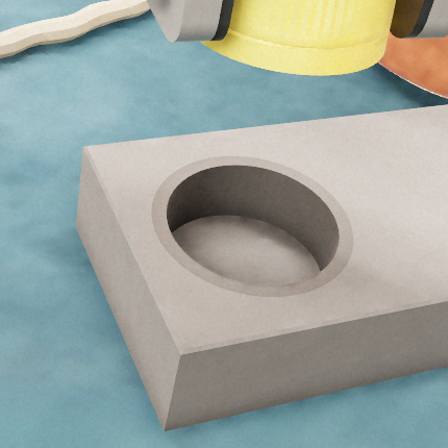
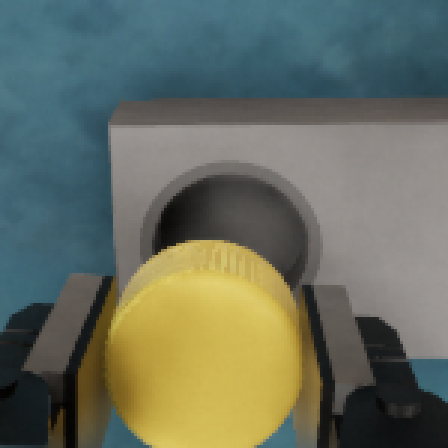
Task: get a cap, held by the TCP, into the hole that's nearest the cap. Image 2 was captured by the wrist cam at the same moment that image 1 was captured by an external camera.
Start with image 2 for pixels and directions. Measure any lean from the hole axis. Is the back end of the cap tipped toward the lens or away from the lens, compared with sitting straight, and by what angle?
Toward the lens, 10°

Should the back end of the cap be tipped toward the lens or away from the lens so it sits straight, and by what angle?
Away from the lens, 10°

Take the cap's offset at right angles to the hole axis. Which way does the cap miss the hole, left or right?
left
